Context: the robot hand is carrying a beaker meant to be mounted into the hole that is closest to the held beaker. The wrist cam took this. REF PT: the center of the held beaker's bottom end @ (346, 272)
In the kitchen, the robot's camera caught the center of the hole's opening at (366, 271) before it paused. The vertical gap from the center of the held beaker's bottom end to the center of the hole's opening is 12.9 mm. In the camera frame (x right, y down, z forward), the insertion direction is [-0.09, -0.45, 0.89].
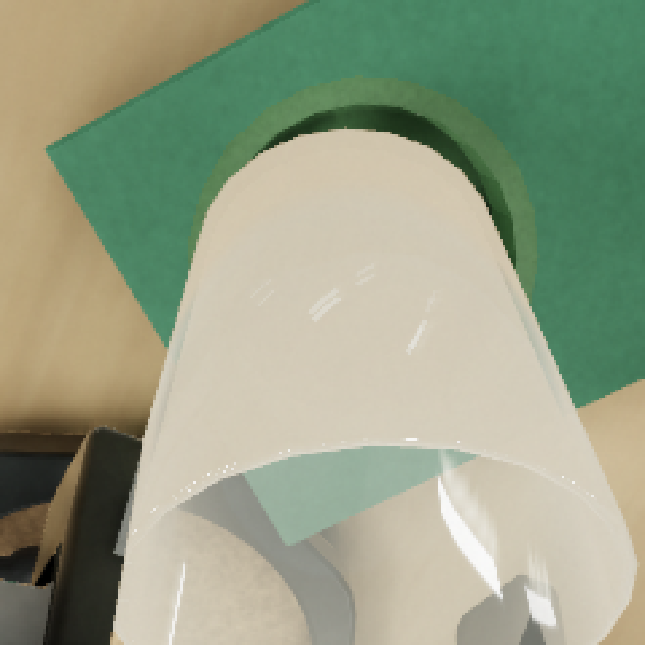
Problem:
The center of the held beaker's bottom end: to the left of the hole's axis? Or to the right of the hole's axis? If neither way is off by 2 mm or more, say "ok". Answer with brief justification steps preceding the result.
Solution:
Leading end at (346, 272), hole at (366, 271)
Gap along the axis ≈ 12.9 mm
Pushed straight in, it lands at (341, 259)
Its miss has a component of 25.0 px to the left
Scale that way ≈ 4.62 px/mm
Offset = 25.0 / 4.62 = 5.4 mm
So: left
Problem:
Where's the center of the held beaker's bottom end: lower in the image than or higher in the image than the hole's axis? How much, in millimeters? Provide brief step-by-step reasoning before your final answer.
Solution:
Leading end at (346, 272), hole at (366, 271)
Gap along the axis ≈ 12.9 mm
Pushed straight in, it lands at (341, 259)
Its miss has a component of 12.7 px toward the top of the picture
Scale that way ≈ 4.71 px/mm
Offset = 12.7 / 4.71 = 2.7 mm
So: higher, 2.7 mm
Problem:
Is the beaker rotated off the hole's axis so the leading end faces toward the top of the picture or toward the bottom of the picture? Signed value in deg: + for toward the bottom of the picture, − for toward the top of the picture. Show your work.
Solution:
Leading end at (346, 272)
50 mm back along its center line: (359, 456)
If it were straight, that would be at (378, 345)
The difference has a component of 120.2 px toward the bottom of the picture
At about 6.0 px/mm, that's 120.2 / 6.0 = 20.0 mm
Its back end leans asin(20.0 / 50) = 24° that way, so its leading end points toward the top of the picture
So: -24
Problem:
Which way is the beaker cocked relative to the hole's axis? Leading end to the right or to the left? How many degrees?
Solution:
right, 3°
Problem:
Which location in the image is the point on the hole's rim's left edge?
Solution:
(211, 275)
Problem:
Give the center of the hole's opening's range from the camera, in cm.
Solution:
19.2 cm
